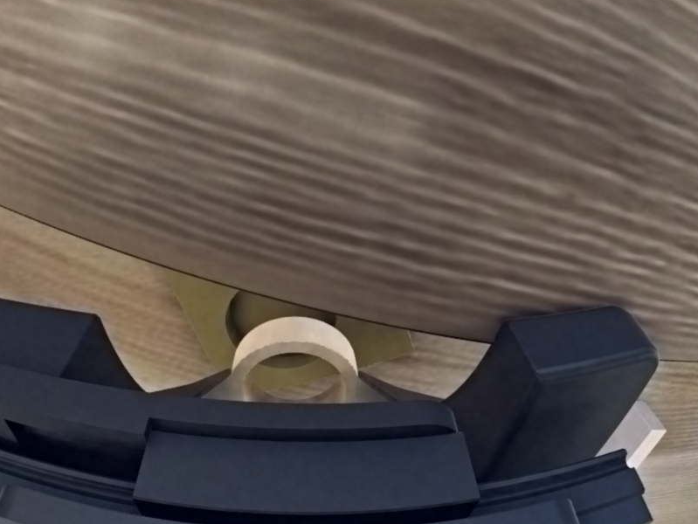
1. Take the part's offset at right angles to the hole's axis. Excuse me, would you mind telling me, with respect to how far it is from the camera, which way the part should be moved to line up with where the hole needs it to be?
Farther from the camera
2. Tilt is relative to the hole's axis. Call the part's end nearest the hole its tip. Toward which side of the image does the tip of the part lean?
Left
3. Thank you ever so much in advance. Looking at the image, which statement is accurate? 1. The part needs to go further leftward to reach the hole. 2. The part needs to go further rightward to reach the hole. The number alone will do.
1
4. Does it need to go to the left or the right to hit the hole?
left
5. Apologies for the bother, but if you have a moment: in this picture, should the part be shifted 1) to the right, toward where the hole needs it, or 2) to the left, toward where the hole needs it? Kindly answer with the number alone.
2
